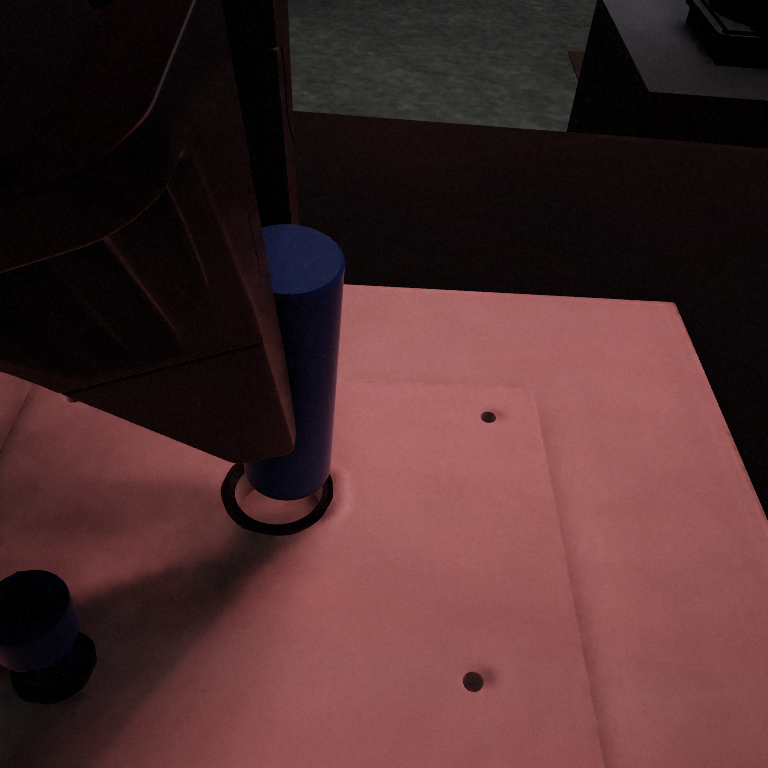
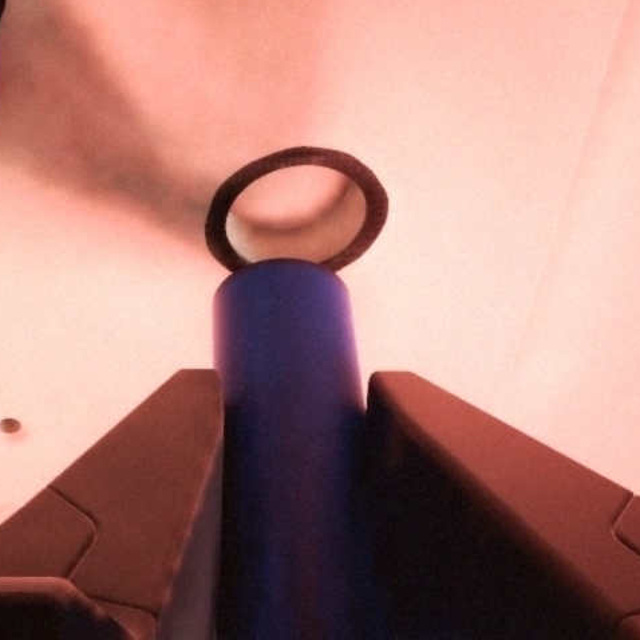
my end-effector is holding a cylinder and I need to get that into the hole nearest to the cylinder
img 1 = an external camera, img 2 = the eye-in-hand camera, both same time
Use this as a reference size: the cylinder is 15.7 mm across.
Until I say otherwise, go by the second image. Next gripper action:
Swing the cylinder's back end 6° right, pivoting on its leading end. Move the cylinder 4.0 mm right and 1.5 mm toward the camera. Then slide it straight in.
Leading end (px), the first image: (287, 465)
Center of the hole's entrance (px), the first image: (278, 488)
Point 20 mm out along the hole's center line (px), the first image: (275, 418)
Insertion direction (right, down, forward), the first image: [-0.06, 0.73, 0.68]
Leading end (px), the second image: (280, 303)
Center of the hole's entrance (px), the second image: (296, 221)
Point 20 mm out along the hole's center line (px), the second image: (327, 345)
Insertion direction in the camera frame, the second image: [-0.08, -0.68, 0.73]
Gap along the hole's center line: 11.2 mm
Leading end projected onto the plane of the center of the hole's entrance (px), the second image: (266, 237)
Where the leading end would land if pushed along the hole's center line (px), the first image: (289, 503)
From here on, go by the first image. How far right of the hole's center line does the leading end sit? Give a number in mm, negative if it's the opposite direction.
1.9
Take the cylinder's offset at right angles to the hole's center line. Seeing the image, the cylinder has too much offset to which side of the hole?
The right
